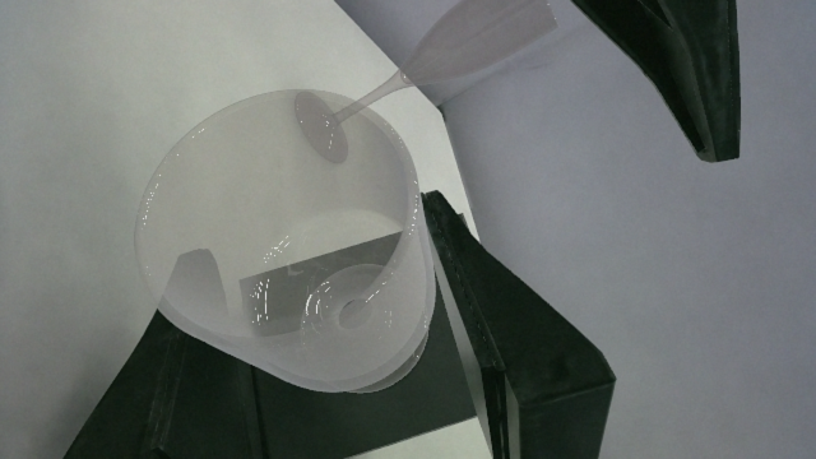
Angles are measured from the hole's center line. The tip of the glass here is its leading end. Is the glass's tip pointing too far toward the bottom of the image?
Yes
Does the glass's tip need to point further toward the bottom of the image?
No
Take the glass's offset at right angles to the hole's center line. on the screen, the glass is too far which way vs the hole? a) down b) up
a
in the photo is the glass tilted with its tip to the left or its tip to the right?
right
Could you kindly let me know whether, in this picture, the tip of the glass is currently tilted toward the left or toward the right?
The tip is tilted toward the right.
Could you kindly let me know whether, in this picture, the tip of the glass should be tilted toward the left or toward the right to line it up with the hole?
The tip should be tilted toward the left.
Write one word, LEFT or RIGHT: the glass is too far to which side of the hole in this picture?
RIGHT
